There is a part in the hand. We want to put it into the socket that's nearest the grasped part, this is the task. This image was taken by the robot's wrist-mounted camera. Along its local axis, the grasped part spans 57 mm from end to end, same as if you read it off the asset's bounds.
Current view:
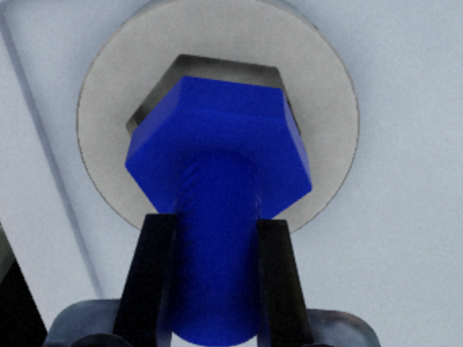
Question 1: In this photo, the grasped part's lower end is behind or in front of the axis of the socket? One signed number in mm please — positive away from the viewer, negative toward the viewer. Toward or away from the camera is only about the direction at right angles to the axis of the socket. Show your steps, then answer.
Leading end at (220, 143), socket at (216, 138)
Gap along the axis ≈ 9.5 mm
Pushed straight in, it lands at (220, 130)
Its miss has a component of 7.8 px toward the viewer
Scale that way ≈ 2.9 px/mm
Offset = 7.8 / 2.9 = 2.7 mm
=> -2.7
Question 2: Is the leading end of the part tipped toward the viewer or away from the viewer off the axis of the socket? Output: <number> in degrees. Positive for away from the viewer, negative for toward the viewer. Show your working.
If it were straight, the part would be seen about 25° from end-on
It's seen about 43° from end-on
Its rear end leans 43 - 25 = 18° away from the viewer, so its leading end points toward the viewer
=> -18
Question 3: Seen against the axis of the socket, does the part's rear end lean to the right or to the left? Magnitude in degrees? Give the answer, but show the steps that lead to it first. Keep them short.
Leading end at (220, 143)
50 mm back along its center line: (213, 300)
If it were straight, that would be at (220, 251)
The difference has a component of 6.2 px to the left
At about 4.82 px/mm, that's 6.2 / 4.82 = 1.3 mm
Its rear end leans asin(1.3 / 50) = 1° that way, so its leading end points to the right
=> Left, 1 deg
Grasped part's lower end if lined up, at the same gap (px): (215, 151)
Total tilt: 17 deg
